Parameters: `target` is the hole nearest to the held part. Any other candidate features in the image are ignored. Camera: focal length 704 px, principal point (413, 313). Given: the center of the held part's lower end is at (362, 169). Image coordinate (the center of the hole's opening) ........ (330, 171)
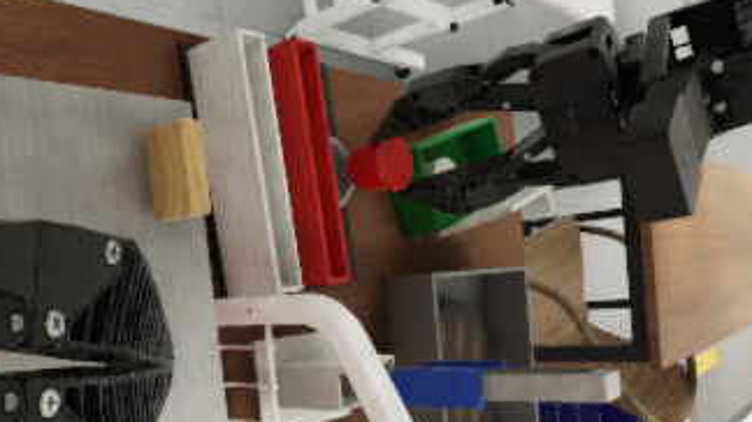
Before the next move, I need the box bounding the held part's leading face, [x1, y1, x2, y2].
[346, 147, 376, 190]

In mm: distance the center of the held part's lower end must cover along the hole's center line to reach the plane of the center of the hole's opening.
30.8 mm

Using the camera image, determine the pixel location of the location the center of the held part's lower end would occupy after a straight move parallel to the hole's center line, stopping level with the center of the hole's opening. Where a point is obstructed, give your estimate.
(332, 175)

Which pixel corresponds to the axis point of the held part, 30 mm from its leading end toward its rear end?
(392, 162)

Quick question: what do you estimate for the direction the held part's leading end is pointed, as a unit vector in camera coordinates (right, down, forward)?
[-0.77, 0.02, 0.64]

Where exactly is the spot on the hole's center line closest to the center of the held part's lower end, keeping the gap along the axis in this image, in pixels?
(359, 165)

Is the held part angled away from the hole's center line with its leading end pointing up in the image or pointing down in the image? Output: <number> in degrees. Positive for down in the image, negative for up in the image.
-1

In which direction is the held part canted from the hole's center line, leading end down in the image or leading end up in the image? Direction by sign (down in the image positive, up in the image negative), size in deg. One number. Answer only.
-1

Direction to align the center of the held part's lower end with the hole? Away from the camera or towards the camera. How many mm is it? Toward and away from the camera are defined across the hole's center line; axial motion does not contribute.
Unclear from this view: somewhere between 6.0 mm towards and 5.0 mm away. I'd look again from closer, or from another side.

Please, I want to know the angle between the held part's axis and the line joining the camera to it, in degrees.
48°

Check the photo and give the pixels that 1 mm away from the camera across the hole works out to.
0.9
